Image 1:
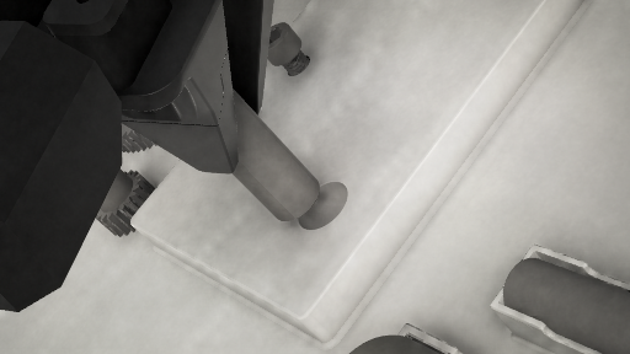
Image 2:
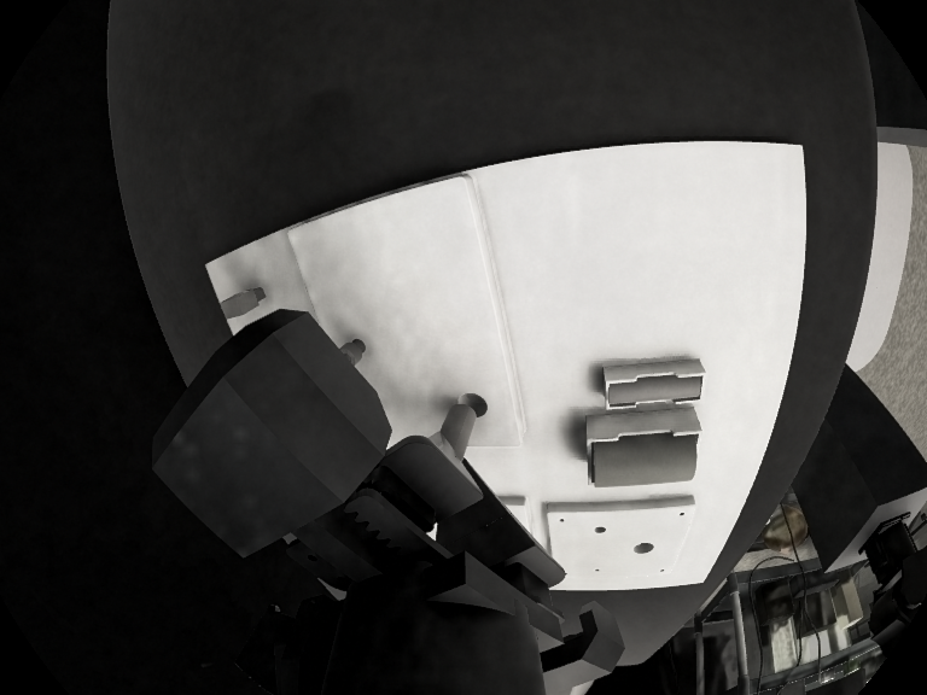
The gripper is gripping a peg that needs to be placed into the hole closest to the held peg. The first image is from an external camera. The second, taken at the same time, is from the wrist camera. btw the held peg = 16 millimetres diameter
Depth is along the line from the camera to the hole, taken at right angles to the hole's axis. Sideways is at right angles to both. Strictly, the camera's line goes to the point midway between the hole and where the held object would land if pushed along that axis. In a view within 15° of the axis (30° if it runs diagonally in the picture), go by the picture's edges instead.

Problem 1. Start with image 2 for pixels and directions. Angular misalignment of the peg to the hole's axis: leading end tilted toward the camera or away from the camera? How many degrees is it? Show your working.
If it were straight, the peg would be seen about 42° from end-on
It's seen about 42° from end-on
Its back end leans 42 - 42 = 0°
Answer: 0°
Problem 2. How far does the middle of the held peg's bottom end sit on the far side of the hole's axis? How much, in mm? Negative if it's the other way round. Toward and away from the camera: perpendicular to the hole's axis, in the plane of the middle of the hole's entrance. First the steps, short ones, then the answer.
Image 2: leading end at (462, 414), hole at (472, 405)
Image 1: leading end at (297, 199), hole at (322, 205)
Let g be the gap along the axis, d the offset away from image 2's camera, and s the offset to the right in image 2
s ≈ -3.2 mm
In image 2 it looks 6.7 mm out along the axis: 0.65 g + 0.76 d + 0.01 s = 6.7
In image 1 it looks -4.1 mm across the axis (right is positive): -0.96 d - 0.27 s = -4.1
Solving: g = 4.3 mm, d = 5.2 mm
Answer: 5.2
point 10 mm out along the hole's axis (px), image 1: (302, 183)
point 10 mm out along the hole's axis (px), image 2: (467, 416)
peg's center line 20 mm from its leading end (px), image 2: (453, 438)
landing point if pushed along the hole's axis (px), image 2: (464, 409)
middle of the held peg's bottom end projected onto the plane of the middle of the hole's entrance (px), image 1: (305, 208)
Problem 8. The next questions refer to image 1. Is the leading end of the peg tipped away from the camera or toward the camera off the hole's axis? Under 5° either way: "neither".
neither
